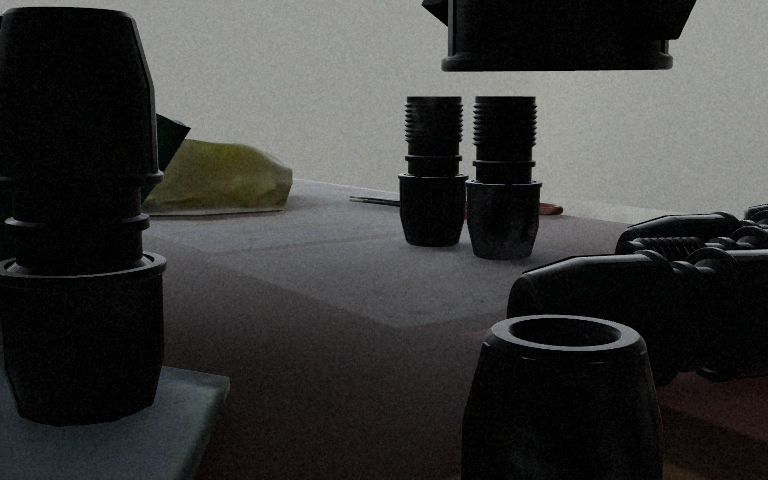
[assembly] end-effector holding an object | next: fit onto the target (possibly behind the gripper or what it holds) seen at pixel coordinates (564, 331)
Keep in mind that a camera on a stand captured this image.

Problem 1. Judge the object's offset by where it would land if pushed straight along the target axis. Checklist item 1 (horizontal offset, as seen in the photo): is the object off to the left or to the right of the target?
Left
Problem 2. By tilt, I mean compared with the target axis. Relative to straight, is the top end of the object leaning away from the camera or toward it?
It leans 2 degrees toward the camera.
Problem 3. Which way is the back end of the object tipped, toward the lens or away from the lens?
Toward the lens
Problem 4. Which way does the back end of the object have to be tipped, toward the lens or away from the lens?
Away from the lens
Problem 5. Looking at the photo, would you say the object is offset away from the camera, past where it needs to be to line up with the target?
No
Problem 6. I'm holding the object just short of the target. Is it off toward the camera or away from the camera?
It's off toward the camera.
